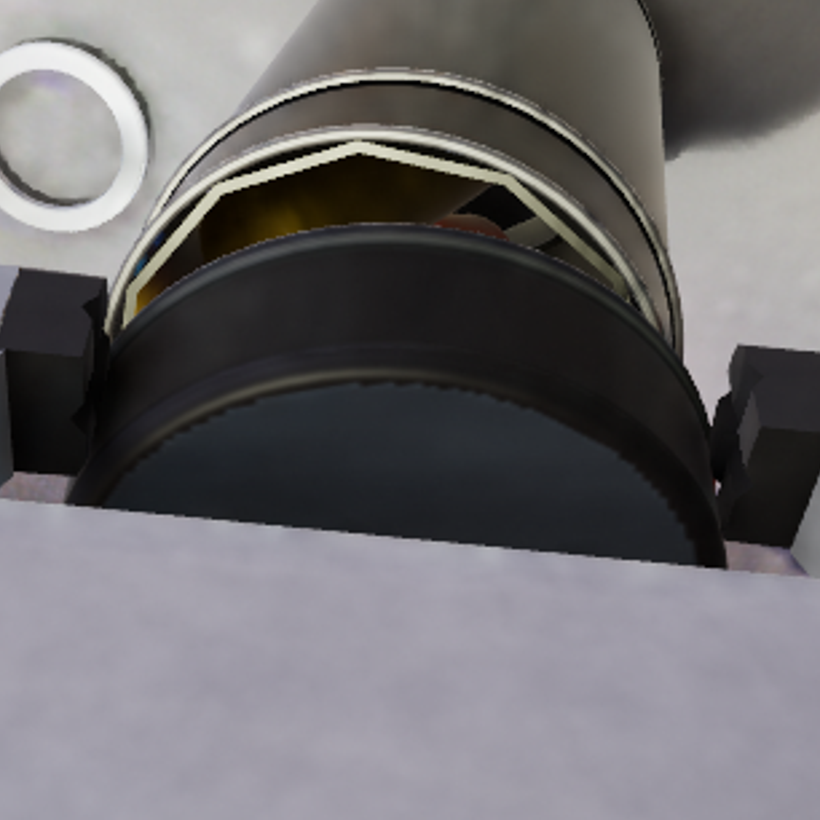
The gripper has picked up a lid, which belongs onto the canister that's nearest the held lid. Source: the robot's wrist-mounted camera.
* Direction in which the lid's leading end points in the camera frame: [0.02, -0.69, 0.73]
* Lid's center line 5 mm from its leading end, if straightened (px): (387, 508)
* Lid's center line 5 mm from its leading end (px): (391, 516)
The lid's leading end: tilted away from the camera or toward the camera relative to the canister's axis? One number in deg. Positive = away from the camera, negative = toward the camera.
-13
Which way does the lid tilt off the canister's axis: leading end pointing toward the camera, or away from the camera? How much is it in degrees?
13 deg toward
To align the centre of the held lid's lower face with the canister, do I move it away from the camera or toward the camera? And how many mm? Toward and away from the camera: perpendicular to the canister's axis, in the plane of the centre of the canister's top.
3.2 mm toward
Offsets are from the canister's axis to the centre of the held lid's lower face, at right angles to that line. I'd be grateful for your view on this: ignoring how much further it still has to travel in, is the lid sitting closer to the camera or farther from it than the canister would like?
farther
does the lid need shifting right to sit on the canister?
no
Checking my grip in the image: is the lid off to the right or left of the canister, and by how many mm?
Right, 4.5 mm
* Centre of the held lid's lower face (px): (392, 490)
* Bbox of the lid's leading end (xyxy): [74, 221, 712, 696]
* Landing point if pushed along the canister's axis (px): (404, 446)
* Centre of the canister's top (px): (379, 416)
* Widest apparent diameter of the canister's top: 590 px
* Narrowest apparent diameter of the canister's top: 524 px
